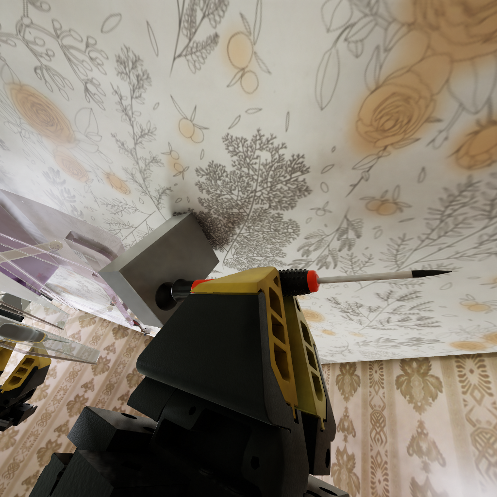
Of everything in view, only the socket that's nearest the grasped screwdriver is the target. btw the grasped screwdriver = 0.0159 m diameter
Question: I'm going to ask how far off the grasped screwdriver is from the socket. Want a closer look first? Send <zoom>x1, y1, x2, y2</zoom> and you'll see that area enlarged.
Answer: <zoom>120, 250, 220, 350</zoom>
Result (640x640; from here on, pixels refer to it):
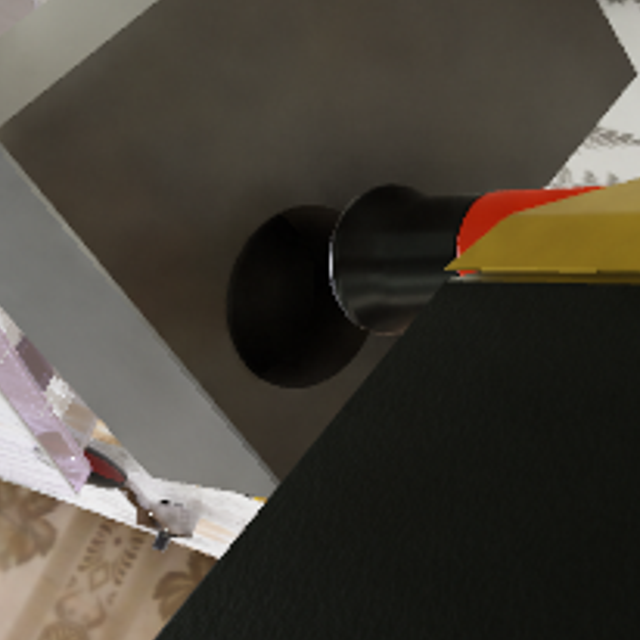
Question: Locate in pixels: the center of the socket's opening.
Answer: [306, 295]
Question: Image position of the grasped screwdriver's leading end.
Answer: [380, 259]
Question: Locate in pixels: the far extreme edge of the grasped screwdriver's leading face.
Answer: [435, 263]
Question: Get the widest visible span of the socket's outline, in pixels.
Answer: 186
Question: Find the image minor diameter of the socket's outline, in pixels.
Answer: 150
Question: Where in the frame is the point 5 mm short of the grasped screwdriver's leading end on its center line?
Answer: [414, 257]
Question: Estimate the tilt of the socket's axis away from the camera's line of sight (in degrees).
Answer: 36.9
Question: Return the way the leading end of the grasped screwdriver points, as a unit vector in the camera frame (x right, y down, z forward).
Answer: [-0.85, 0.14, 0.50]
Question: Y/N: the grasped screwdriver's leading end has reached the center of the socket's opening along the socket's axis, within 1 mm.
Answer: No
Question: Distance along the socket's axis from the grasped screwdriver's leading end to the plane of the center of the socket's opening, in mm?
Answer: 8 mm
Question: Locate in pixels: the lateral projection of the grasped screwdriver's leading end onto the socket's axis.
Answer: [357, 298]
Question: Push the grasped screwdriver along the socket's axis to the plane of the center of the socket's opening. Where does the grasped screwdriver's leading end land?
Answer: [330, 258]
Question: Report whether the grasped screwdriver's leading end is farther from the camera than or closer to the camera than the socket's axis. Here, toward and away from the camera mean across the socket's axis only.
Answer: Farther
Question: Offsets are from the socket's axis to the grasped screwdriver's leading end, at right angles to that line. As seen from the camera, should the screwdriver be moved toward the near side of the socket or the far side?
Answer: near
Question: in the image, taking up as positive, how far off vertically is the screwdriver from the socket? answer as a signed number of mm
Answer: +4 mm
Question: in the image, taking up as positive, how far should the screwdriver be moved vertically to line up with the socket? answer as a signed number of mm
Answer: -4 mm
